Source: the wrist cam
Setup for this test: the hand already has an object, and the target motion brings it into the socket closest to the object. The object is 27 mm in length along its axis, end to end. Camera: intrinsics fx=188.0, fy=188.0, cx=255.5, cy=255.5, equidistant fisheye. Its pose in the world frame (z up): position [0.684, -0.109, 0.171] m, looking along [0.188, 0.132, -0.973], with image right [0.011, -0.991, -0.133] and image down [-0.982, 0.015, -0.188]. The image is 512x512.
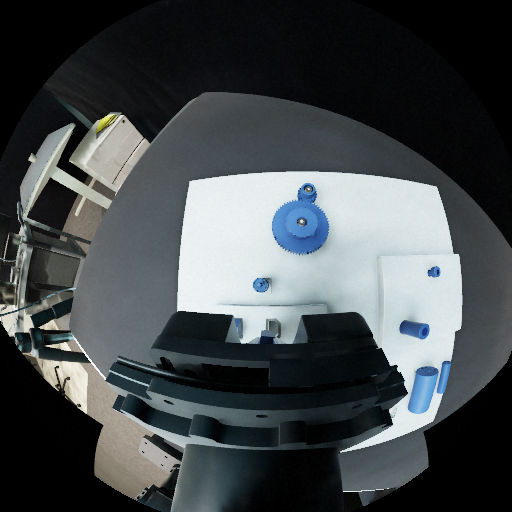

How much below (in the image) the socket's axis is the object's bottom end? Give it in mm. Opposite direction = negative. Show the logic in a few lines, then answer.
Leading end at (266, 338), socket at (273, 329)
Gap along the axis ≈ 11.9 mm
Pushed straight in, it lands at (267, 335)
Its miss has a component of 5.7 px toward the bottom of the picture
Scale that way ≈ 0.95 px/mm
Offset = 5.7 / 0.95 = 6.0 mm
=> 6.0
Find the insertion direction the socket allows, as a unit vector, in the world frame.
[0.00, 0.00, -1.00]
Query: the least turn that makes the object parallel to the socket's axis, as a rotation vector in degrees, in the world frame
[-4, 4, 0]
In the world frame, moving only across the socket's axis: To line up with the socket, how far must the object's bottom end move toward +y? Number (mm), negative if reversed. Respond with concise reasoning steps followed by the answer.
Move to the right ≈ 5.6 mm, along [0.01, -1.00, 0.00]
Move toward the bottom of the picture ≈ -6.0 mm, along [-1.00, -0.01, 0.00]
y: 5.6 × -1.0 + -6.0 × -0.01 = -5.5 mm
=> -5.5
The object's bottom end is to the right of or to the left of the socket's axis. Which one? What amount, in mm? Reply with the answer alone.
left, 5.6 mm
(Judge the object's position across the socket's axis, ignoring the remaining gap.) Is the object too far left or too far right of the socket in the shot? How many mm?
Left, 5.6 mm
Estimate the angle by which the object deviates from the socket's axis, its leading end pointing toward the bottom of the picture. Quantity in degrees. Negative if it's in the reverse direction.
-4
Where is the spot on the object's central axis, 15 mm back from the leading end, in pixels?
(266, 343)
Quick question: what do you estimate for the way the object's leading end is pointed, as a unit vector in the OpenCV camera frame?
[0.06, 0.12, 0.99]
